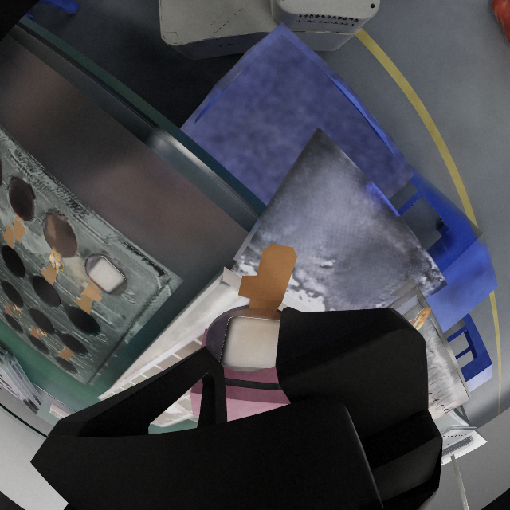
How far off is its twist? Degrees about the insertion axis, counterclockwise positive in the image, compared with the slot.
+7

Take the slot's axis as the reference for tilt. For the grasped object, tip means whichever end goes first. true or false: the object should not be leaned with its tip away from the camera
false

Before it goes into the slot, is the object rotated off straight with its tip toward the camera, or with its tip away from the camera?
It's rotated with its tip toward the camera.

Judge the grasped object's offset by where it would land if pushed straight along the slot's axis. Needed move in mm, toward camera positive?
-6.8 mm

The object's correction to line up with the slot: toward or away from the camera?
Away

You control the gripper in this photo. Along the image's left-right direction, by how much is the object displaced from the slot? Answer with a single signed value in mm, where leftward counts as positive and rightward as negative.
+1.5 mm

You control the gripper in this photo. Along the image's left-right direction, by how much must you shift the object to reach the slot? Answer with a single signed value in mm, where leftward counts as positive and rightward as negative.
-1.5 mm
